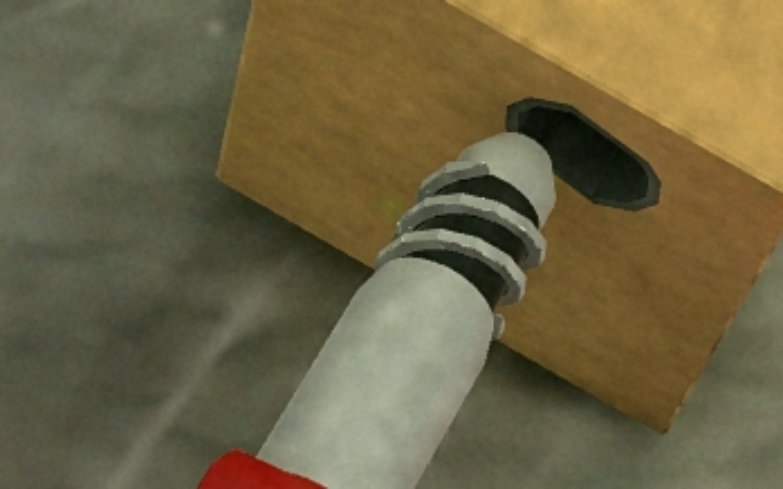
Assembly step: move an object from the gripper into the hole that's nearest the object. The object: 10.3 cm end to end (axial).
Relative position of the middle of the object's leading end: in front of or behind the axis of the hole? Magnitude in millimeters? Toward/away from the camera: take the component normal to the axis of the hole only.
In front, 1.8 mm
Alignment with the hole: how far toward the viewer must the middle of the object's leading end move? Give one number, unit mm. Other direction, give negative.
-1.8
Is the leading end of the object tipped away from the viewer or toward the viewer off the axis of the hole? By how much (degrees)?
Away, 12 deg
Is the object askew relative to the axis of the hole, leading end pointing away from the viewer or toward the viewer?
Away
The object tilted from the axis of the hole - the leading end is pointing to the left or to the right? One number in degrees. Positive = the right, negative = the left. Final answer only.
-1
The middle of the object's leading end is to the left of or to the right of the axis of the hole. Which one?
Left
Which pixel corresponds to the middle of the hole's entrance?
(582, 155)
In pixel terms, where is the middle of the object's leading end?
(522, 154)
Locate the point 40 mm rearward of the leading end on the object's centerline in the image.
(352, 443)
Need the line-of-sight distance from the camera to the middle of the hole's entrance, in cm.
37.1 cm
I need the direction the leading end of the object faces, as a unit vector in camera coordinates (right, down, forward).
[0.39, -0.67, 0.63]
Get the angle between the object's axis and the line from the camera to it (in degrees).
53 deg
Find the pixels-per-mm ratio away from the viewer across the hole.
4.2
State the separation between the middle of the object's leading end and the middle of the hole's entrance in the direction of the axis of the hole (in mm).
4.3 mm
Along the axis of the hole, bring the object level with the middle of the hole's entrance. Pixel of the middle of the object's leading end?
(542, 122)
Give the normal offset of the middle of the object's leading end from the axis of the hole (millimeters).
5.6 mm
